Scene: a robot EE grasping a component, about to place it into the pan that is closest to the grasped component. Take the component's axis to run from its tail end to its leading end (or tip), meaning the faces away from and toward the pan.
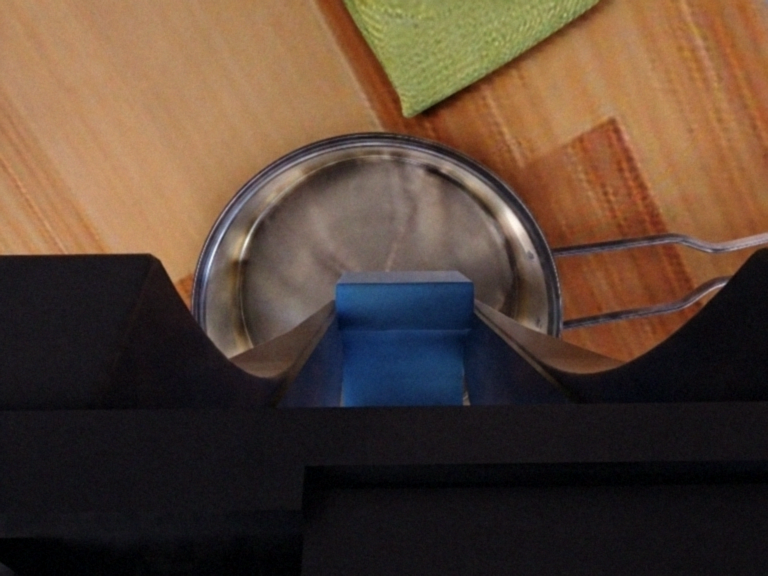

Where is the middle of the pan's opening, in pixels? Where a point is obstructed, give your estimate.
(376, 322)
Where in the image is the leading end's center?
(401, 384)
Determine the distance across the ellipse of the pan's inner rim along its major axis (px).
354 px
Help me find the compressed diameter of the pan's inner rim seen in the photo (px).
339 px
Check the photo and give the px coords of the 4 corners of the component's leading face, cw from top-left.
(343, 271), (458, 270), (458, 493), (347, 494)
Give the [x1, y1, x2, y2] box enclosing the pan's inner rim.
[200, 142, 553, 483]
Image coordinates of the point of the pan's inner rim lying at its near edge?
(376, 141)
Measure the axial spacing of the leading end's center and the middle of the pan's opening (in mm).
5.3 mm
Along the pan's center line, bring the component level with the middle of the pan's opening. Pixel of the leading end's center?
(401, 377)
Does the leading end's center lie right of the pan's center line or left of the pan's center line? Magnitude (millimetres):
right, 6.7 mm
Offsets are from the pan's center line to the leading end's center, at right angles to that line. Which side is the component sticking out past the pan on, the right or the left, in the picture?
right
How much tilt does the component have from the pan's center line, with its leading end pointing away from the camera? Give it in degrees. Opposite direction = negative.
6
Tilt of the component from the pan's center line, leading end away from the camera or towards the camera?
away
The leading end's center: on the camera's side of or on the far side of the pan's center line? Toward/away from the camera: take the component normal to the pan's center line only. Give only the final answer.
far side
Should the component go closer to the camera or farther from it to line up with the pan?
Closer
